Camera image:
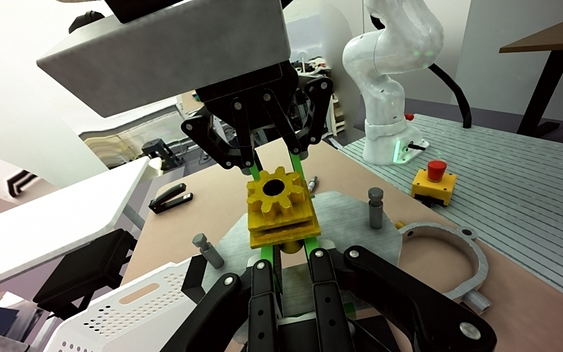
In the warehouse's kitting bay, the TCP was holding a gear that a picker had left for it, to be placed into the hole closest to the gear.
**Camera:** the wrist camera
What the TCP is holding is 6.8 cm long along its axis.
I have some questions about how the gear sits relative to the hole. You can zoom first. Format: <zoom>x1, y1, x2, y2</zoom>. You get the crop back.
<zoom>220, 150, 400, 330</zoom>
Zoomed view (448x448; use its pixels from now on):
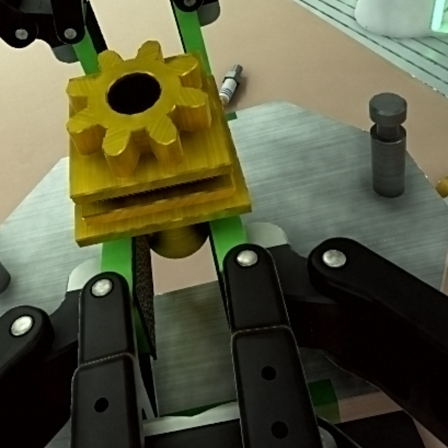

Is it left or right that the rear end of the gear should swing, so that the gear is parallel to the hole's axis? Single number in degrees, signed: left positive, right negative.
2.0

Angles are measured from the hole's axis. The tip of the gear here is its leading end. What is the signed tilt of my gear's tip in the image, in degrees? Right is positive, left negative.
-2.0°

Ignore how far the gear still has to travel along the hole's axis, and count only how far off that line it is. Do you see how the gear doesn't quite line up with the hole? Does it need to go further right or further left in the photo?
It needs to go further right.

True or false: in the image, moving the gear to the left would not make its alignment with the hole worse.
False

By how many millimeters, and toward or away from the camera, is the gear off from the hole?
3 mm toward the camera.

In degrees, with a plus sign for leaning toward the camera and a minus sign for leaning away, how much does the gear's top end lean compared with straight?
+12.2°

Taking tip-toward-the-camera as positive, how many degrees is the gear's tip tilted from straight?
-12.2 degrees
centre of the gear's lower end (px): [176, 225]
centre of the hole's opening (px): [186, 236]
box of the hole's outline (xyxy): [132, 183, 251, 298]
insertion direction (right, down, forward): [0.27, 0.79, 0.55]
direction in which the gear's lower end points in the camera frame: [0.18, 0.68, 0.71]
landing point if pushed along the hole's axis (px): [183, 244]
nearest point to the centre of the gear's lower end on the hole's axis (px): [178, 217]
